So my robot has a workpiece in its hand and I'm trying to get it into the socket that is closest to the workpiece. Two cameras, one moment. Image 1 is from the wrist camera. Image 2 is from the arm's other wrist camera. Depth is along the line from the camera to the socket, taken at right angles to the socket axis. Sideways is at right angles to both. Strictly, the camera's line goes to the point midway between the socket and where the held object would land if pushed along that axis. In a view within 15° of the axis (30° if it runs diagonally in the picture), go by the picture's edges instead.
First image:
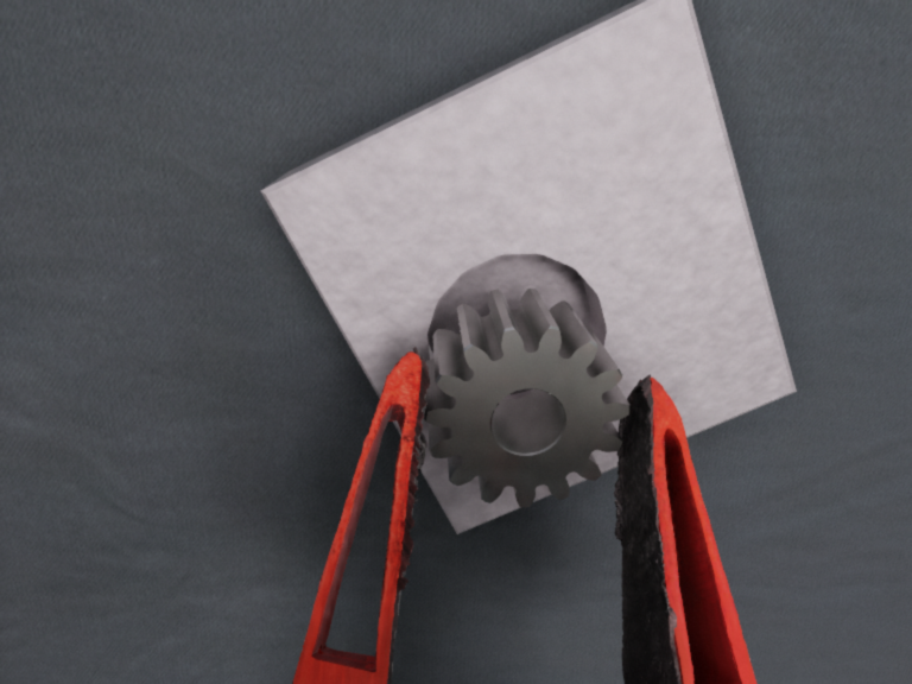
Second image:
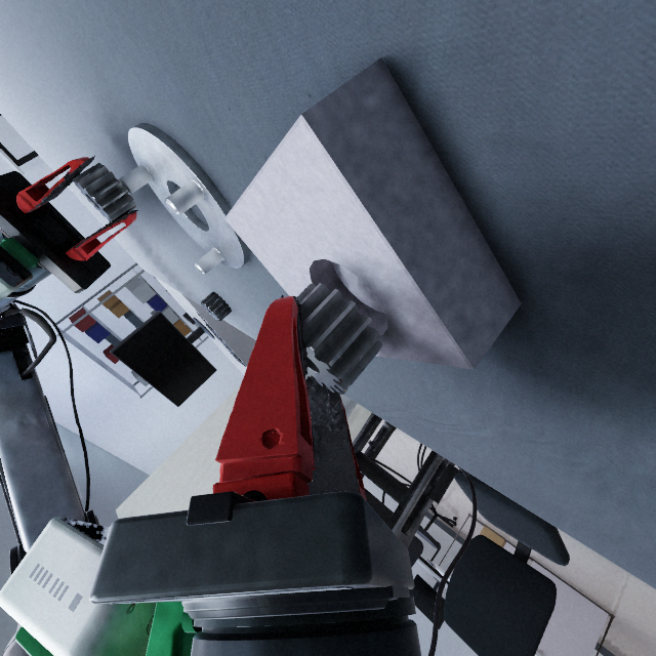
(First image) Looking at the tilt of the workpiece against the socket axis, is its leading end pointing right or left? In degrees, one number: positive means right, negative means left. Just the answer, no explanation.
1
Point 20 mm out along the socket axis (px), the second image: (317, 330)
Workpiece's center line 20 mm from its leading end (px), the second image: (313, 351)
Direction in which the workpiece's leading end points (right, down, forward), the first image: [-0.05, -0.38, 0.92]

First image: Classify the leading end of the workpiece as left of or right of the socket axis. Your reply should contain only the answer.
Left

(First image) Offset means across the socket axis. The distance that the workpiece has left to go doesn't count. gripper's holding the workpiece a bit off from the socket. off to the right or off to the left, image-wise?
to the left
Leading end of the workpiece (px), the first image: (511, 370)
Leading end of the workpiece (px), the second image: (343, 318)
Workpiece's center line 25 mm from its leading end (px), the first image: (528, 421)
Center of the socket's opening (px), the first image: (517, 341)

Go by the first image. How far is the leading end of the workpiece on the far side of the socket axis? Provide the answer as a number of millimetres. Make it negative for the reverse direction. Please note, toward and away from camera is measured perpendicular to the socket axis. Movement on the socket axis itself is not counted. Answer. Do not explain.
3.0

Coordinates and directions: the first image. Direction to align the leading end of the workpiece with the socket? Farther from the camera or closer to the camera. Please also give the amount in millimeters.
Closer, 3.0 mm
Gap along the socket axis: 8.3 mm
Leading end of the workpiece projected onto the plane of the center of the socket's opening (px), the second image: (355, 306)
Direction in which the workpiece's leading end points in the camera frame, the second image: [0.64, -0.70, 0.32]
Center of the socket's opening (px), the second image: (346, 299)
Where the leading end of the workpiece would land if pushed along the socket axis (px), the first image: (506, 357)

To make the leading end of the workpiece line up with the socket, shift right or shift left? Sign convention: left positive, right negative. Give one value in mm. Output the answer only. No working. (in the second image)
4.9
